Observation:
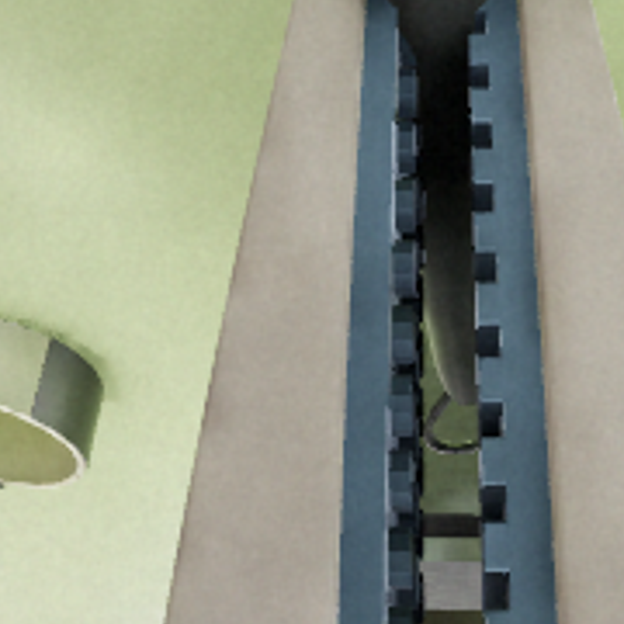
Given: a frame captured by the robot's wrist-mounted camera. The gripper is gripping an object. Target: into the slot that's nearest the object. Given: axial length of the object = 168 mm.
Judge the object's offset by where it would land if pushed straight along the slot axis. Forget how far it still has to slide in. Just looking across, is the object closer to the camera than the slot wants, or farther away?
farther away
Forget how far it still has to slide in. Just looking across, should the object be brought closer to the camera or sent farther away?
closer
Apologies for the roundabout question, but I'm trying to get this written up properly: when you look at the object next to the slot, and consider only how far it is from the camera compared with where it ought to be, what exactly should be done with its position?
Move it closer to the camera
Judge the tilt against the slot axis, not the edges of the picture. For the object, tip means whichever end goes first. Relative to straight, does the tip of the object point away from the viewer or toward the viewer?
away
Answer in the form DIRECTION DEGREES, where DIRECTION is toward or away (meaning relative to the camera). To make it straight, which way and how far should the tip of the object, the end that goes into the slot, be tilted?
toward 6
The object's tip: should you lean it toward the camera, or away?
toward
